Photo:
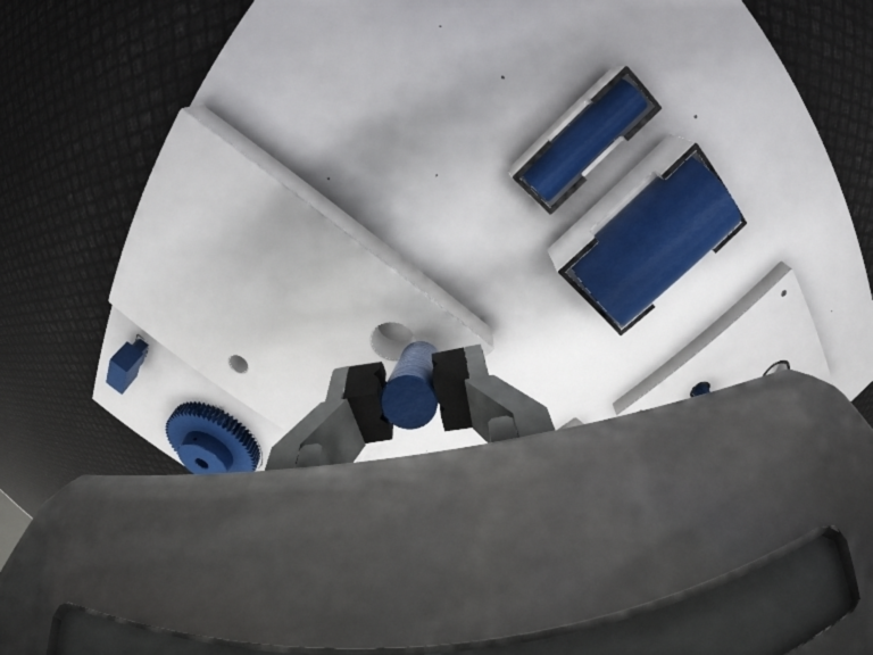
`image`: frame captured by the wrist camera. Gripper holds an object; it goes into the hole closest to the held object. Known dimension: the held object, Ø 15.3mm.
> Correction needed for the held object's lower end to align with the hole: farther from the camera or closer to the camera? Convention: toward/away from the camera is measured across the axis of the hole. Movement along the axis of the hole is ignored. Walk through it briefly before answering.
Leading end at [420, 360], hole at [392, 342]
Gap along the axis ≈ 6.9 mm
Pushed straight in, it lands at [422, 350]
Its miss has a component of 2.4 px farther from the camera
Scale that way ≈ 2.11 px/mm
Offset = 2.4 / 2.11 = 1.1 mm
Answer: Closer
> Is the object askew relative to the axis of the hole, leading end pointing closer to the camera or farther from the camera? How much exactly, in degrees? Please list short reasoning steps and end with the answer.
Leading end at [420, 360]
30 mm back along its center line: [414, 383]
If it were straight, that would be at [413, 416]
The difference has a component of 27.6 px closer to the camera
At about 2.35 px/mm, that's 27.6 / 2.35 = 11.7 mm
Its back end leans asin(11.7 / 30) = 23° that way, so its leading end points farther from the camera
Answer: Farther, 23 deg
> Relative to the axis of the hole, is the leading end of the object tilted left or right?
Right
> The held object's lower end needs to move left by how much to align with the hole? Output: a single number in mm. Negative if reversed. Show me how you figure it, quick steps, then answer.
Leading end at [420, 360], hole at [392, 342]
Gap along the axis ≈ 6.9 mm
Pushed straight in, it lands at [422, 350]
Its miss has a component of 30.5 px right
Scale that way ≈ 2.58 px/mm
Offset = 30.5 / 2.58 = 11.8 mm
Answer: 11.8
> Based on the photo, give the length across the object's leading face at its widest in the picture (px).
41 px
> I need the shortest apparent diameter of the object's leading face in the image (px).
39 px
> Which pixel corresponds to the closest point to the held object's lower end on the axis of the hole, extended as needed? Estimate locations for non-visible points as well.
[390, 352]
